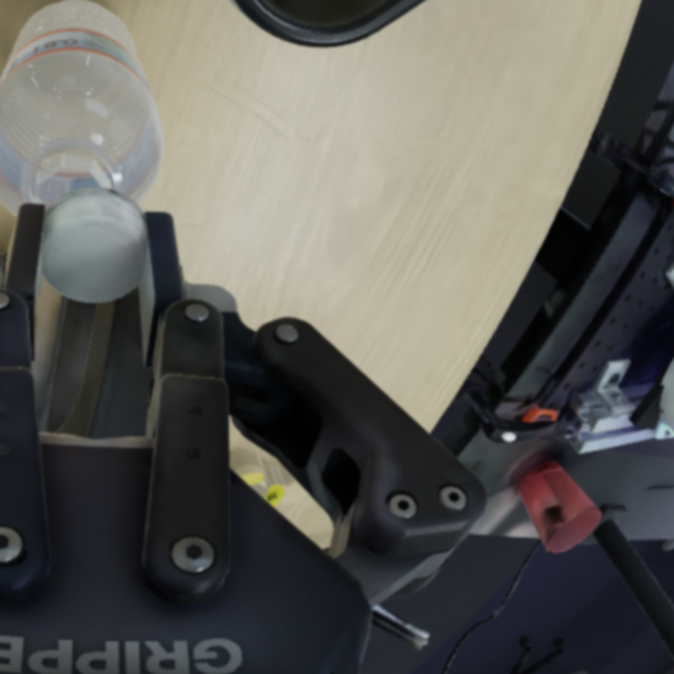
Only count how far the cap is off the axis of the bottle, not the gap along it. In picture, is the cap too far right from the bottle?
Yes
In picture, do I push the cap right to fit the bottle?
No
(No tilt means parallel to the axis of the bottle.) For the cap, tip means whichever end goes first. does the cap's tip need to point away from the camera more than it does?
yes
